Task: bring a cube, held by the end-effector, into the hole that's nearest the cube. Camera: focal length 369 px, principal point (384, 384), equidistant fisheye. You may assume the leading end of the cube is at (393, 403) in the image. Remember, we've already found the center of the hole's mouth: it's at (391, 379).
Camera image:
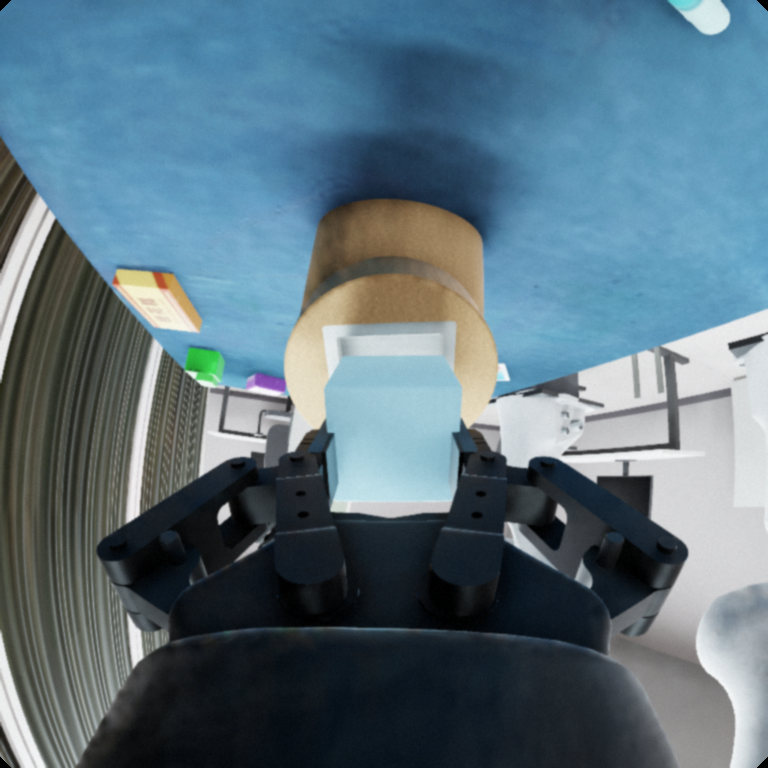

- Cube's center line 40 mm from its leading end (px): (393, 438)
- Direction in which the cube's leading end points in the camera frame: [0.03, -0.30, 0.95]
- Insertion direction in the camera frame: [0.01, -0.56, 0.83]
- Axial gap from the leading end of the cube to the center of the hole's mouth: 8 mm
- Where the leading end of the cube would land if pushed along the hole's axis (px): (393, 394)
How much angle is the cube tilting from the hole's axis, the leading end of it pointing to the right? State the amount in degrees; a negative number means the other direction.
1
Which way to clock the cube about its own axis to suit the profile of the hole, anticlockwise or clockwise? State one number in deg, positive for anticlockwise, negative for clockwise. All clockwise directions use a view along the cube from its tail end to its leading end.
2
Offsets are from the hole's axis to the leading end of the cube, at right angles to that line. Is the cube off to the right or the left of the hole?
It's off to the right.
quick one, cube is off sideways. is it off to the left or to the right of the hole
to the right
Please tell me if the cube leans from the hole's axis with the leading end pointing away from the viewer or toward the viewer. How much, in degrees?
Away, 17°
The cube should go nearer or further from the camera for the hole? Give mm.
Nearer, 9 mm.
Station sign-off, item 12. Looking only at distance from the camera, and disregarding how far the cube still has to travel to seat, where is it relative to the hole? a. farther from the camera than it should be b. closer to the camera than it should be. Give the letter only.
a
